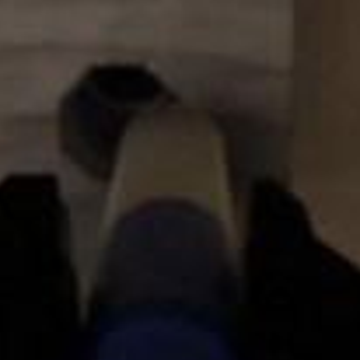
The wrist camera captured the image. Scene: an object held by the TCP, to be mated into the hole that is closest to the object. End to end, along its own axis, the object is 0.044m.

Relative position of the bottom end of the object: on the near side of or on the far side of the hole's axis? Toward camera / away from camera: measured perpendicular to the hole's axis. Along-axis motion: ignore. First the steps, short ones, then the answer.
Leading end at [171, 150], hole at [121, 124]
Gap along the axis ≈ 0.3 mm
Pushed straight in, it lands at [171, 149]
Its miss has a component of 21.2 px to the far side
Scale that way ≈ 11.08 px/mm
Offset = 21.2 / 11.08 = 1.9 mm
Answer: Far side
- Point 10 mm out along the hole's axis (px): [115, 158]
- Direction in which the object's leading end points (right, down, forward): [-0.02, -0.16, 0.99]
